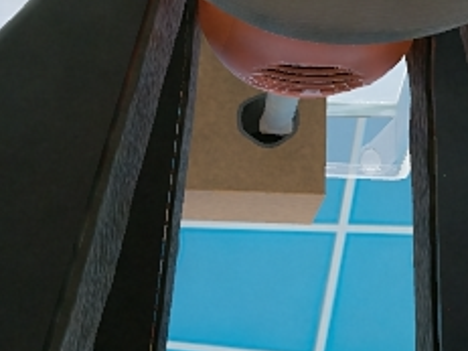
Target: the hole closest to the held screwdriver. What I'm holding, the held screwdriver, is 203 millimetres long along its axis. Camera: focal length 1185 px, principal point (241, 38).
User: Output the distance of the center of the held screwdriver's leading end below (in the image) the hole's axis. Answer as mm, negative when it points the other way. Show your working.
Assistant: Leading end at (274, 132), hole at (268, 118)
Gap along the axis ≈ 0.8 mm
Pushed straight in, it lands at (274, 132)
Its miss has a component of 14.4 px down in the image
Scale that way ≈ 5.1 px/mm
Offset = 14.4 / 5.1 = 2.8 mm
Answer: 2.8

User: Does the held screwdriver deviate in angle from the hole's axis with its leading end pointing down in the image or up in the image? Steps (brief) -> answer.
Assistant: Leading end at (274, 132)
50 mm back along its center line: (283, 87)
If it were straight, that would be at (284, 66)
The difference has a component of 21.5 px down in the image
At about 6.44 px/mm, that's 21.5 / 6.44 = 3.3 mm
Its rear end leans asin(3.3 / 50) = 4° that way, so its leading end points up in the image
Answer: Up

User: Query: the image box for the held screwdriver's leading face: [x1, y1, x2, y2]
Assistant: [261, 128, 288, 135]

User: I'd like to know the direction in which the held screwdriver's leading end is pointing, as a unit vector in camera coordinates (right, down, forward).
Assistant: [0.00, 0.21, 0.98]

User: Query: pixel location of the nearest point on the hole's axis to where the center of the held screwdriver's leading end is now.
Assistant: (268, 117)
